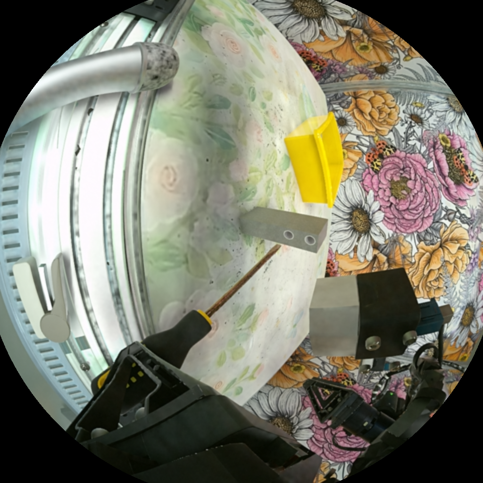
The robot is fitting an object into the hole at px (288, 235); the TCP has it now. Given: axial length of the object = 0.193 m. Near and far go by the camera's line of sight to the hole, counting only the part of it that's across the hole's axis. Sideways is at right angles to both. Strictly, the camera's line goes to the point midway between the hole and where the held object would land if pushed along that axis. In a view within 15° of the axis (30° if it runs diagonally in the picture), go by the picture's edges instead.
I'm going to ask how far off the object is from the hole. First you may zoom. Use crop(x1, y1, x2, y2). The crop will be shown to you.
crop(230, 180, 330, 280)
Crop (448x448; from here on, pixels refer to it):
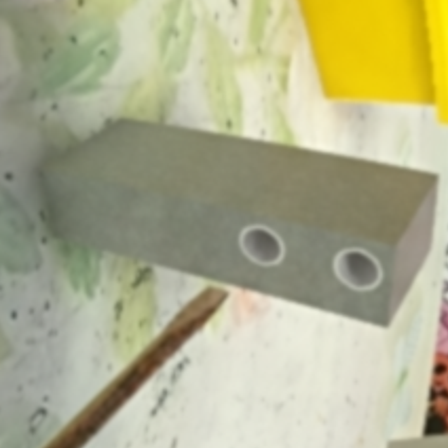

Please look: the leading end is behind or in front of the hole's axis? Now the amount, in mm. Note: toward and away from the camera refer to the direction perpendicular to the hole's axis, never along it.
9.4 mm in front

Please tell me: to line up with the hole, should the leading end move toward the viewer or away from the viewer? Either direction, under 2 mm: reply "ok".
Away
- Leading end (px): (219, 290)
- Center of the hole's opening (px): (261, 245)
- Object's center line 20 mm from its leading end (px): (171, 339)
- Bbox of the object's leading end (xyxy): [208, 284, 230, 295]
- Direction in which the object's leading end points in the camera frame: [0.62, -0.48, 0.62]
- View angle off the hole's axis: 39 deg
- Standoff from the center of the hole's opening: 32.8 mm
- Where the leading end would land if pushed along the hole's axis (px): (280, 223)
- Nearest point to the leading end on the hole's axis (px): (199, 312)
